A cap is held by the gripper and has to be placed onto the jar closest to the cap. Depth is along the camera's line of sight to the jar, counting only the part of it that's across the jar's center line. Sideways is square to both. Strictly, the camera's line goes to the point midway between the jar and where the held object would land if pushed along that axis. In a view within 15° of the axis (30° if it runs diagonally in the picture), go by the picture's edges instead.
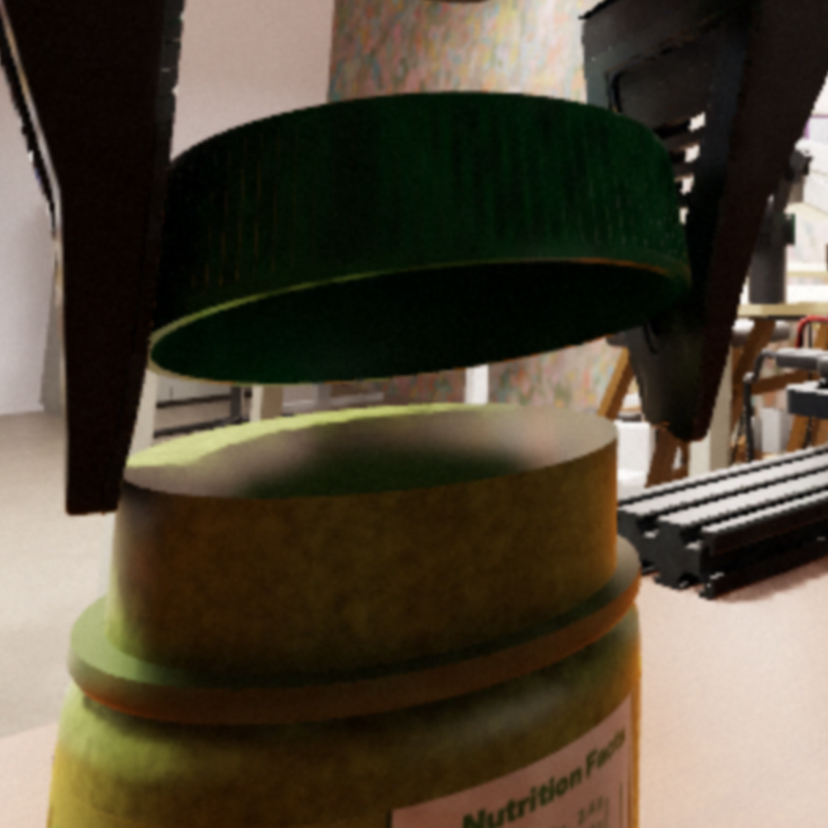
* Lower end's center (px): [437, 330]
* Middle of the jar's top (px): [388, 439]
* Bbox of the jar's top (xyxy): [118, 403, 617, 494]
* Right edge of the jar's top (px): [617, 423]
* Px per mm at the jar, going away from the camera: 1.4
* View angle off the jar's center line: 80°
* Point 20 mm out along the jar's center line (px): [397, 285]
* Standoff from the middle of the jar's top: 14 mm
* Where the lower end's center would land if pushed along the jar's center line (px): [431, 444]
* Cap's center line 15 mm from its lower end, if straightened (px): [443, 214]
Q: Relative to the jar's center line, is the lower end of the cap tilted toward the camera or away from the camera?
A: Toward
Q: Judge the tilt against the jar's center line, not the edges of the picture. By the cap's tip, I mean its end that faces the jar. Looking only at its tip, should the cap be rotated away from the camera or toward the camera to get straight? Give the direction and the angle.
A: Away from the camera, 16°
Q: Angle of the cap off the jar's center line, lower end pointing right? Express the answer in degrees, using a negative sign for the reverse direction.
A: 5
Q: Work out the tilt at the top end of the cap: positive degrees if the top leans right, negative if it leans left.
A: -5°
